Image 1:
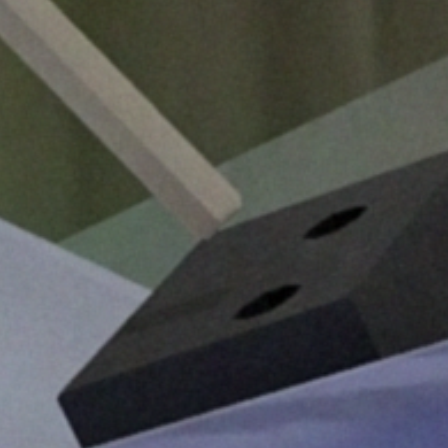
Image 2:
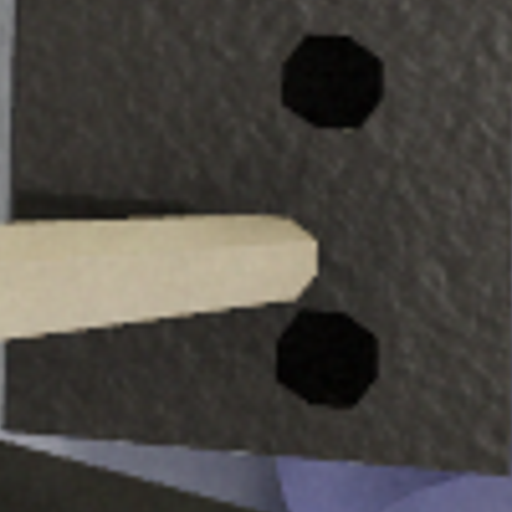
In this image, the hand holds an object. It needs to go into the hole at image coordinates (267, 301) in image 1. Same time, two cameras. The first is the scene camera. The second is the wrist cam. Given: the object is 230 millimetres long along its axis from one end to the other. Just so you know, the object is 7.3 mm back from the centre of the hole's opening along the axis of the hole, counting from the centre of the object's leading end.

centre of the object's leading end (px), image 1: [224, 222]
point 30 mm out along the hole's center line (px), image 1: [138, 41]
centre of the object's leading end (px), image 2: [277, 256]
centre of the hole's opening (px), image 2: [326, 358]
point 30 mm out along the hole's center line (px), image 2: [429, 431]
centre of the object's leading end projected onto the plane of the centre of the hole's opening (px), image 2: [258, 244]
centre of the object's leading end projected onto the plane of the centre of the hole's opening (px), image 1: [254, 283]
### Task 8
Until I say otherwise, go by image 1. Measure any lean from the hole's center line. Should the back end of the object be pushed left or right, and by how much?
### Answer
Right, 18°
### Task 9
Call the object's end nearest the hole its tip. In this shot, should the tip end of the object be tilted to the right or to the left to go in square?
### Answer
It should be tilted to the left.
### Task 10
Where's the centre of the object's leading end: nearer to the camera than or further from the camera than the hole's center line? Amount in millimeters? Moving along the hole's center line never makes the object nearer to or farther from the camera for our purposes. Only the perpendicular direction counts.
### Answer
further, 9.5 mm
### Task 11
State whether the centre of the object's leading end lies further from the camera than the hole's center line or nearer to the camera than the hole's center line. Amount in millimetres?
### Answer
further, 9.5 mm
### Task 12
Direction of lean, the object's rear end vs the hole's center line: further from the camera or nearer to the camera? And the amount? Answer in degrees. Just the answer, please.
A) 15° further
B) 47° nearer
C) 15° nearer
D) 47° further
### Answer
A
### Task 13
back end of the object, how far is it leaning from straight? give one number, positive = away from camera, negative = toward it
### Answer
+15°
